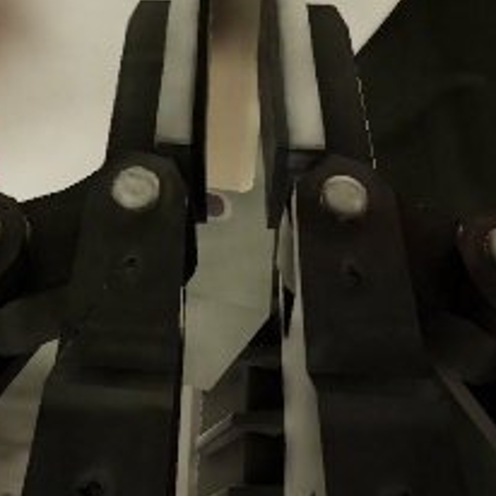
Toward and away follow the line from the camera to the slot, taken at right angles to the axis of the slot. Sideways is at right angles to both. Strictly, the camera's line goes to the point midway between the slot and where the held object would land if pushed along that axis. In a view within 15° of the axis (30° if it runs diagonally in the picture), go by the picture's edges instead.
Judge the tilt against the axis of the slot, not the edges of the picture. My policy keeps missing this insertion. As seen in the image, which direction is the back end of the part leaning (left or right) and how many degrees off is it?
Left, 12.7 degrees
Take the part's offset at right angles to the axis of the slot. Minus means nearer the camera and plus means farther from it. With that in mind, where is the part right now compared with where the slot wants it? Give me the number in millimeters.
-4 mm
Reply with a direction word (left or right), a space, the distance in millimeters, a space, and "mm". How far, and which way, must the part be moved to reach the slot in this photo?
left 3 mm
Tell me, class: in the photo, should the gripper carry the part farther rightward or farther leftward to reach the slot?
It should carry it farther leftward.
